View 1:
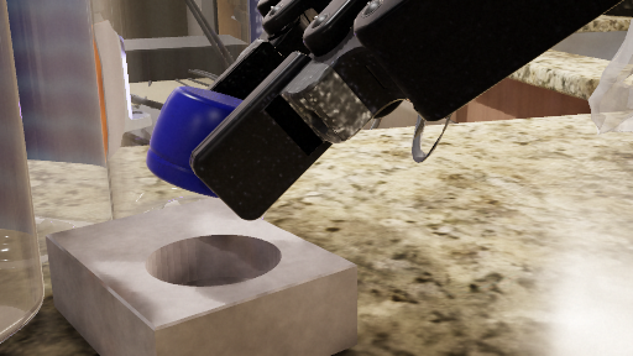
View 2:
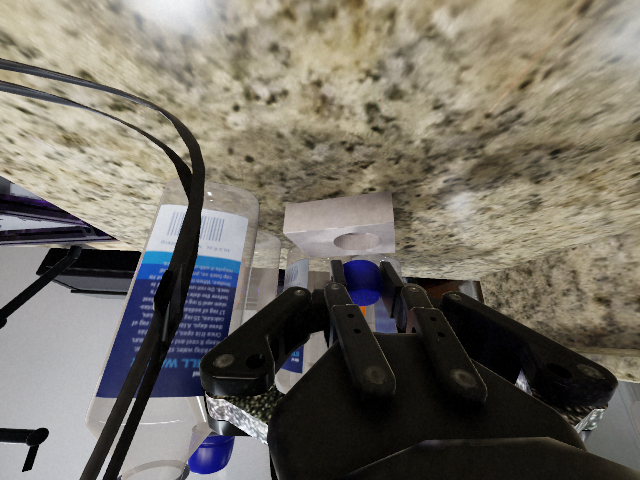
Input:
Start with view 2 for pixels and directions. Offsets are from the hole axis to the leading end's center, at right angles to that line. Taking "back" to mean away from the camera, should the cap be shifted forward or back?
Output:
forward
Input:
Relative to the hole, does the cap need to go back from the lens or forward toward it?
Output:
Forward toward the lens, 1.9 mm.
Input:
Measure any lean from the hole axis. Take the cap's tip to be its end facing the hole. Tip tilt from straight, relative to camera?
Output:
18° away from the camera.
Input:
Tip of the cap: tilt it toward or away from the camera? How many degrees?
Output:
Toward, 18°
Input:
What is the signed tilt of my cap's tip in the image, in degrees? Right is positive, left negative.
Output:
-4°
